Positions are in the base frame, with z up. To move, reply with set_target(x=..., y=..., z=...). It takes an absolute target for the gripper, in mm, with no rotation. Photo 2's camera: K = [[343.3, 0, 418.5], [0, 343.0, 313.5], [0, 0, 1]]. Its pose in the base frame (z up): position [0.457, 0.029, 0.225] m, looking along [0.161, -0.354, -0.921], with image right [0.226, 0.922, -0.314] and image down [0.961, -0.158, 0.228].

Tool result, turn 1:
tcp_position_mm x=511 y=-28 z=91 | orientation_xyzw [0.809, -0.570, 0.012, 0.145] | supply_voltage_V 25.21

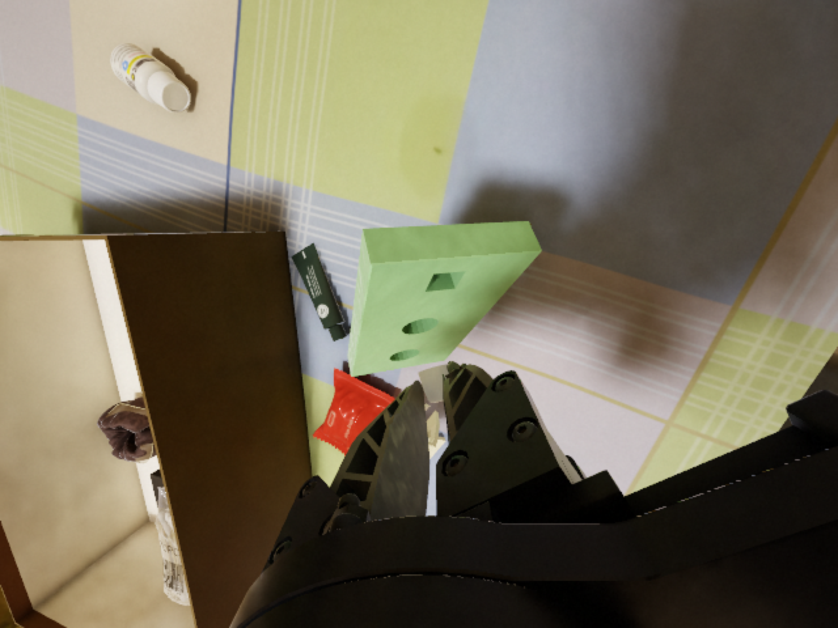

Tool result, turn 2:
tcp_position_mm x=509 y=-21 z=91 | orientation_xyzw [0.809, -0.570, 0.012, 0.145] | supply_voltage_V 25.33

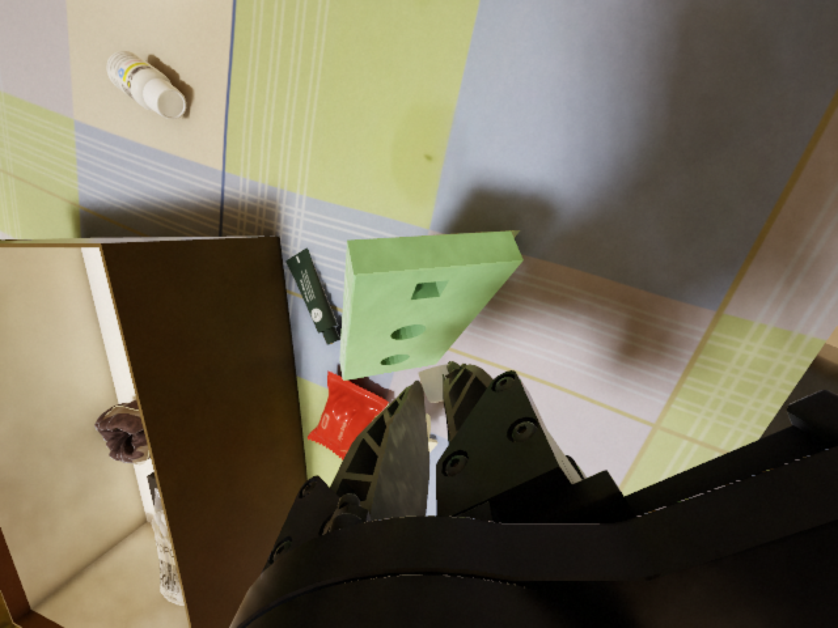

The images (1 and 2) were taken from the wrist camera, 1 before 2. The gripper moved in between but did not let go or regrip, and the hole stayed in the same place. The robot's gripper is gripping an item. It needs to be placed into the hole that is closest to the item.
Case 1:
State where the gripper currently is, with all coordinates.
x=509 y=-21 z=91
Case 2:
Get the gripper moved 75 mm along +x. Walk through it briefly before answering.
Now at x=509 y=-21 z=91
Move by x=75 y=0 z=0
x: 509 + 75 = 584
y: -21 + 0 = -21
z: 91 + 0 = 91
=> set_target(x=584, y=-21, z=91)
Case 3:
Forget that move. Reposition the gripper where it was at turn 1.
set_target(x=511, y=-28, z=91)
